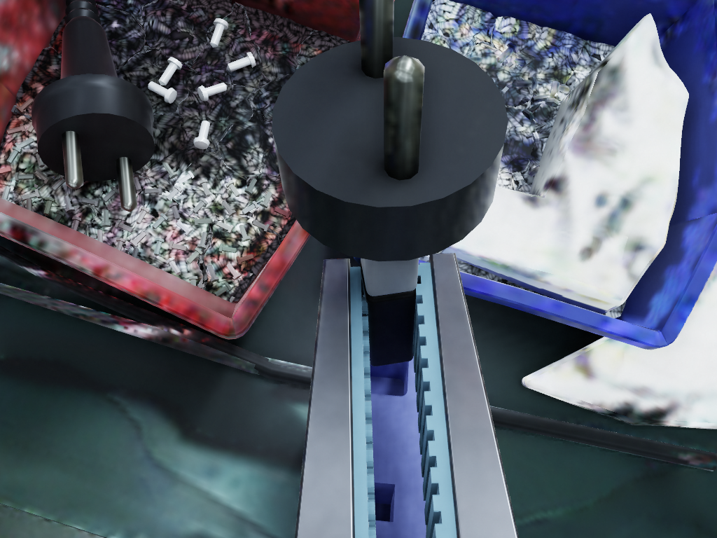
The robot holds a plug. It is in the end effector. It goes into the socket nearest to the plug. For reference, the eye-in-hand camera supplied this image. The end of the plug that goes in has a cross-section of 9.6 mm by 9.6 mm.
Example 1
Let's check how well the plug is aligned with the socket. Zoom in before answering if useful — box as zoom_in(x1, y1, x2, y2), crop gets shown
zoom_in(270, 210, 550, 490)
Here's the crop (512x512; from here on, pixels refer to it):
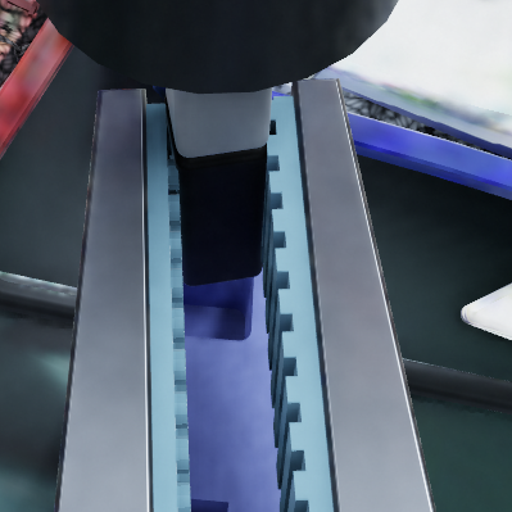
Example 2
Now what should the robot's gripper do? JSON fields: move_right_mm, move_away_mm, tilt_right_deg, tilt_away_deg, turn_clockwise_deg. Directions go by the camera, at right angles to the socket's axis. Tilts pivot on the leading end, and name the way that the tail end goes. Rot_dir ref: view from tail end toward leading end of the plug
{"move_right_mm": 0.0, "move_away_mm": 3.0, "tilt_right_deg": 4, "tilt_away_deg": 4, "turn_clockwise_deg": 13}
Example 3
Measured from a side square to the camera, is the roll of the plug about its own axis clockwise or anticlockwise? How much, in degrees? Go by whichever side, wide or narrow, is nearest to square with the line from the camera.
Anticlockwise, 10°
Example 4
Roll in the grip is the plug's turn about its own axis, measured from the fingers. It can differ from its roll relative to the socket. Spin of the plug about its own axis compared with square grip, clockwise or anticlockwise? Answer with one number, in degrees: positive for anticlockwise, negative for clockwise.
7
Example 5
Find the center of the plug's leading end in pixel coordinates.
(216, 248)
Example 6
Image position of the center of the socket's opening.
(208, 298)
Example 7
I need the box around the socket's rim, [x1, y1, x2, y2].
[161, 256, 254, 342]
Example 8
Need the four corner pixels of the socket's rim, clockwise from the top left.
(168, 256), (254, 264), (250, 342), (161, 333)
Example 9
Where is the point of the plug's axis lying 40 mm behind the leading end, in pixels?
(216, 47)
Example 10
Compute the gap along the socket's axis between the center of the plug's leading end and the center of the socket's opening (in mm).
17.4 mm
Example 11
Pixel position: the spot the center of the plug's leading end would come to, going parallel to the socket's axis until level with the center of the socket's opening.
(206, 318)
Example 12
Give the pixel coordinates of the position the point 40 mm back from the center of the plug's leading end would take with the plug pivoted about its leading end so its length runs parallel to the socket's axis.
(248, 26)
